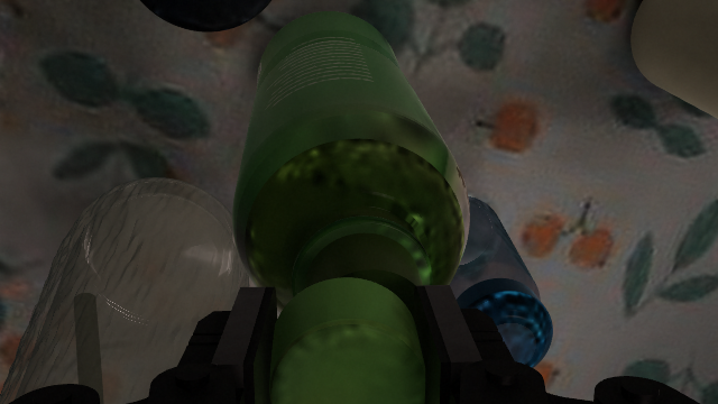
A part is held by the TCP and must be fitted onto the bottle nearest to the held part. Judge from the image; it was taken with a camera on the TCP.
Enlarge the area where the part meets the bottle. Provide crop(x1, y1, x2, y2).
crop(210, 84, 530, 404)
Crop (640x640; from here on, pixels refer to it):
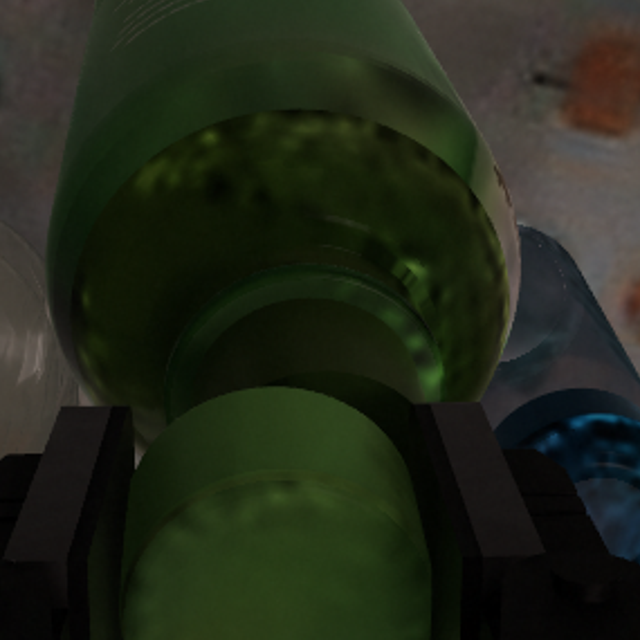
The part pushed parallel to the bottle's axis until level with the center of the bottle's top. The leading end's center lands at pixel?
[267, 486]
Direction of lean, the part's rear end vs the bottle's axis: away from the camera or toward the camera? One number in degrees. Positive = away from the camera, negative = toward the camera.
-4
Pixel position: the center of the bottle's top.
[319, 482]
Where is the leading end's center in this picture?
[270, 517]
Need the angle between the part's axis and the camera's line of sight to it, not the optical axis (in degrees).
30°
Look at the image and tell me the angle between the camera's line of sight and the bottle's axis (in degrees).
33°
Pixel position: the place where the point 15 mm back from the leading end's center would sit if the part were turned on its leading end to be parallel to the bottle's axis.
[280, 609]
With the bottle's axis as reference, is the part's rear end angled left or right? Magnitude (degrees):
0°
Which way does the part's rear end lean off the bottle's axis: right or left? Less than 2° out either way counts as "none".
none
